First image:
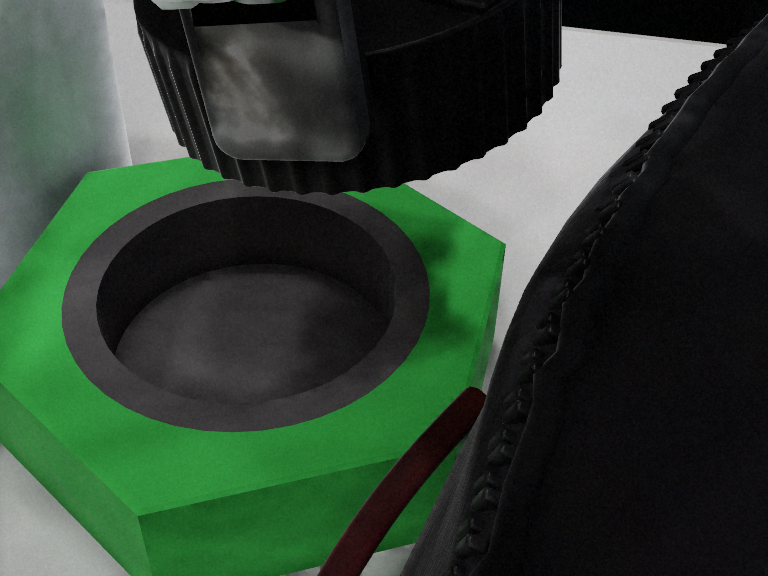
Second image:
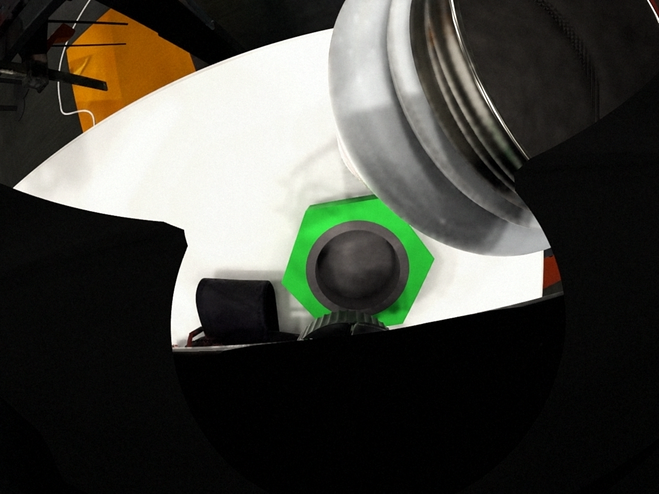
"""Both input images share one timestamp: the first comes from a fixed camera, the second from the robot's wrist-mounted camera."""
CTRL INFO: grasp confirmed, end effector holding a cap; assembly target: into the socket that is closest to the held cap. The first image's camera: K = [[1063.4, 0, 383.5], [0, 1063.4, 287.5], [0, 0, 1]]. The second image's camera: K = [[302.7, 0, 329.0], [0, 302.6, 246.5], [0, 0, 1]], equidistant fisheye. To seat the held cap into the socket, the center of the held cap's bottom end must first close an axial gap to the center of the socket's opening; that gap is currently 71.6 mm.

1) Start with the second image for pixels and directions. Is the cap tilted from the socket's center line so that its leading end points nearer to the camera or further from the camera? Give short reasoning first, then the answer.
If it were straight, the cap would be seen about 37° from end-on
It's seen about 28° from end-on
Its rear end leans 37 - 28 = 9° nearer to the camera, so its leading end points further from the camera
Answer: further

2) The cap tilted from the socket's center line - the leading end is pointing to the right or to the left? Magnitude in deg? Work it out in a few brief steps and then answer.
Leading end at (346, 358)
10 mm back along its center line: (346, 365)
If it were straight, that would be at (346, 368)
The difference has a component of 0.1 px to the left
At about 1.62 px/mm, that's 0.1 / 1.62 = 0.1 mm
Its rear end leans asin(0.1 / 10) = 1° that way, so its leading end points to the right
Answer: 1 deg right

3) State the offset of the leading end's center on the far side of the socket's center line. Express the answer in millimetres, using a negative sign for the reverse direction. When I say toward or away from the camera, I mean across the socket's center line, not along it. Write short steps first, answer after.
The second image: leading end at (346, 358), socket at (357, 271)
The first image: leading end at (363, 80), socket at (248, 289)
Let g be the gap along the axis, d the offset away from the second image's camera, and s the offset to the right in the second image
s ≈ -11.7 mm
In the second image it looks 55.4 mm out along the axis: 0.36 g + 0.93 d + 0.06 s = 55.4
In the first image it looks 34.5 mm out along the axis: 0.73 g - 0.33 d + 0.6 s = 34.5
Solving: g = 71.6 mm, d = 32.6 mm
Answer: 32.6
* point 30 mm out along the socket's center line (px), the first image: (238, 188)
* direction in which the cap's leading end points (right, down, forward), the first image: [0.13, 0.75, 0.65]
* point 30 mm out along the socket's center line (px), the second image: (359, 286)
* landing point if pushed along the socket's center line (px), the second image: (346, 308)
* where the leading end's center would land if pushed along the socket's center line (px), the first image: (362, 359)
